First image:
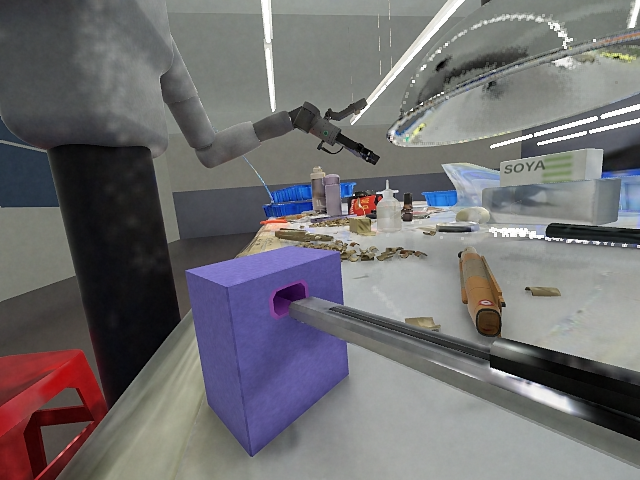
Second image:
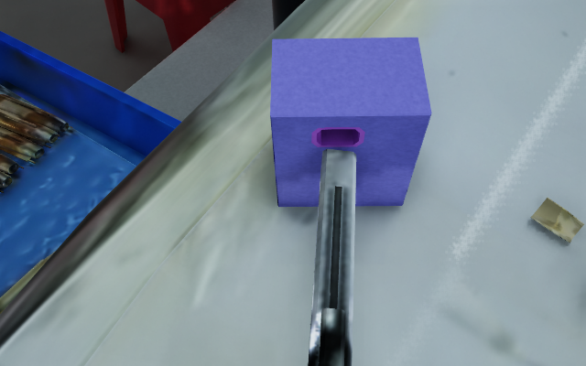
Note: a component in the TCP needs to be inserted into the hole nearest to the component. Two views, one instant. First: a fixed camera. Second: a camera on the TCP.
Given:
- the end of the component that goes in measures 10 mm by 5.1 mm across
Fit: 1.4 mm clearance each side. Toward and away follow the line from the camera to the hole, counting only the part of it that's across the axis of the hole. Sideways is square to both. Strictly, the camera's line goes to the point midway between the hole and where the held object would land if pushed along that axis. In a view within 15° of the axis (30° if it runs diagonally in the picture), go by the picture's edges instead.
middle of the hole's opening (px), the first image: (290, 298)
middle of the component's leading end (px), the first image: (302, 307)
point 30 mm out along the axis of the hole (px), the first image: (370, 325)
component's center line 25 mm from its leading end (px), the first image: (366, 329)
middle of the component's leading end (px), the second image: (339, 155)
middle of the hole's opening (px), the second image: (338, 137)
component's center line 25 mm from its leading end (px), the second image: (335, 227)
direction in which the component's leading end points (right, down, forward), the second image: [0.09, -0.81, 0.58]
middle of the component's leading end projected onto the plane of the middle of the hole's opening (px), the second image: (338, 140)
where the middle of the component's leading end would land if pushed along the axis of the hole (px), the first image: (291, 303)
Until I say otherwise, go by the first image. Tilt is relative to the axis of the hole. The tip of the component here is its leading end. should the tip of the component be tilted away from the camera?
no
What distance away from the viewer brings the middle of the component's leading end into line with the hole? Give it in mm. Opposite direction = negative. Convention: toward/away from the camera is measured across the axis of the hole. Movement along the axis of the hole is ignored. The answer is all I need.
-1.0
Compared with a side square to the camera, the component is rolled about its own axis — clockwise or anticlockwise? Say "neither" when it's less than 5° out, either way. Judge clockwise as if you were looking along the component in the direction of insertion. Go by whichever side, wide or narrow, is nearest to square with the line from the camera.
anticlockwise
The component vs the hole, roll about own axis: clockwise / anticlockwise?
clockwise
